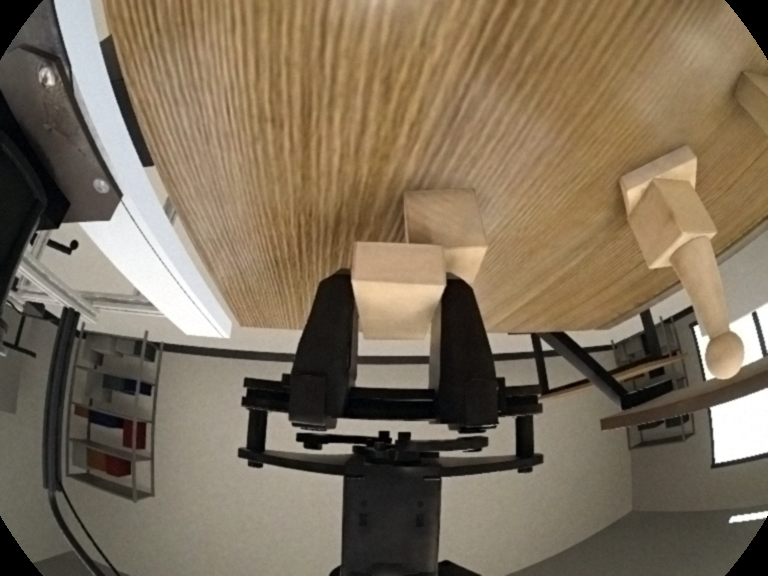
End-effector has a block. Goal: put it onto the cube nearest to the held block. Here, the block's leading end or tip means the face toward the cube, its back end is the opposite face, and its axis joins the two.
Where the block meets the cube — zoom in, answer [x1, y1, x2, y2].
[220, 110, 570, 460]
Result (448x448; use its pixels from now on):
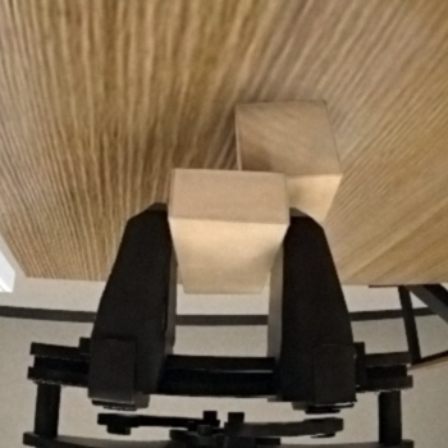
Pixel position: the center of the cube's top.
[289, 203]
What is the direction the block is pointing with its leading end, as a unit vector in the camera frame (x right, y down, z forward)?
[0.03, -0.90, 0.43]
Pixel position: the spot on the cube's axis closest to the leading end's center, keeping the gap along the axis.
[291, 215]
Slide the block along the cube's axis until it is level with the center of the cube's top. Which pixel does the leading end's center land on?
[224, 212]
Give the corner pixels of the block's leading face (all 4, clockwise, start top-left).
[171, 166], [288, 170], [259, 259], [184, 257]
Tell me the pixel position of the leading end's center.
[225, 223]
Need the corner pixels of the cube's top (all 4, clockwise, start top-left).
[242, 180], [345, 174], [326, 222], [242, 228]
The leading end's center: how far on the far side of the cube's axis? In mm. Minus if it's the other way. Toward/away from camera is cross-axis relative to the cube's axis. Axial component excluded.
0.6
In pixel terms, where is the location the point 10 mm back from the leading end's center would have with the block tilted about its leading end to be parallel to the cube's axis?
[227, 253]
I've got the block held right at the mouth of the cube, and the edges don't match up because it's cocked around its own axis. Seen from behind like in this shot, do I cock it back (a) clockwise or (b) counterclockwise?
b
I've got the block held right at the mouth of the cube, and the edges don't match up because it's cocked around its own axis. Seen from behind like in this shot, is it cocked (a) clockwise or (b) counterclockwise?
a
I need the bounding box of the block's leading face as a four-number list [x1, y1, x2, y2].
[171, 166, 288, 259]
